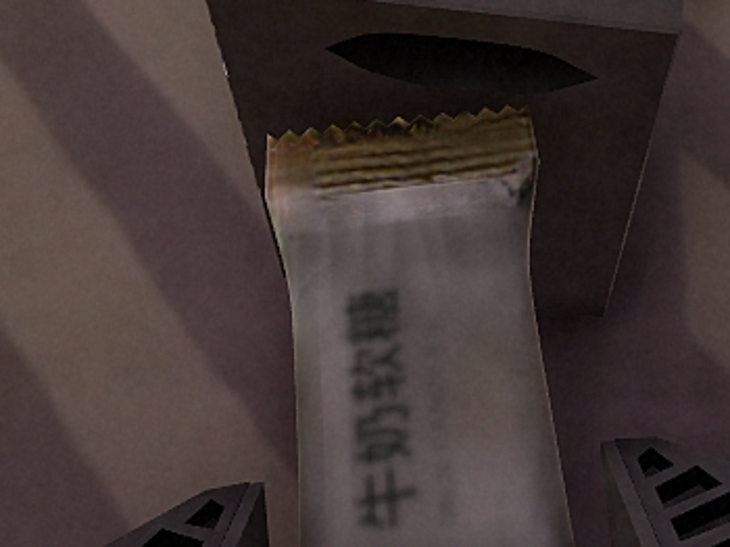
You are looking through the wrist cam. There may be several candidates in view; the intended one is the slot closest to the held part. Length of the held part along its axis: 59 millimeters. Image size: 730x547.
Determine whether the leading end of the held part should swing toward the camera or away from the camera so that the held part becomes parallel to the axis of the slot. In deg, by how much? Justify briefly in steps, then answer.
If it were straight, the held part would be seen about 60° from end-on
It's seen about 62° from end-on
Its rear end leans 62 - 60 = 2° away from the camera, so its leading end points toward the camera
So: away, 2°

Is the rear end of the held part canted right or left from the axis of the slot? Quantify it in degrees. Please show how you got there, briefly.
Leading end at [398, 117]
30 mm back along its center line: [430, 449]
If it were straight, that would be at [336, 444]
The difference has a component of 93.4 px right
At about 12.48 px/mm, that's 93.4 / 12.48 = 7.5 mm
Its rear end leans asin(7.5 / 30) = 14° that way, so its leading end points left
So: right, 14°

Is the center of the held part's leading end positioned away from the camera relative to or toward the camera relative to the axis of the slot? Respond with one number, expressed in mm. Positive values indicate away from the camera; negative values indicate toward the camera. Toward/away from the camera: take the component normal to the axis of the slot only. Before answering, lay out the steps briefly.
Leading end at [398, 117], slot at [460, 64]
Gap along the axis ≈ 4.1 mm
Pushed straight in, it lands at [405, 81]
Its miss has a component of 25.4 px away from the camera
Scale that way ≈ 5.55 px/mm
Offset = 25.4 / 5.55 = 4.6 mm
So: 4.6

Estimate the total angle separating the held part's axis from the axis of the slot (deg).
15°
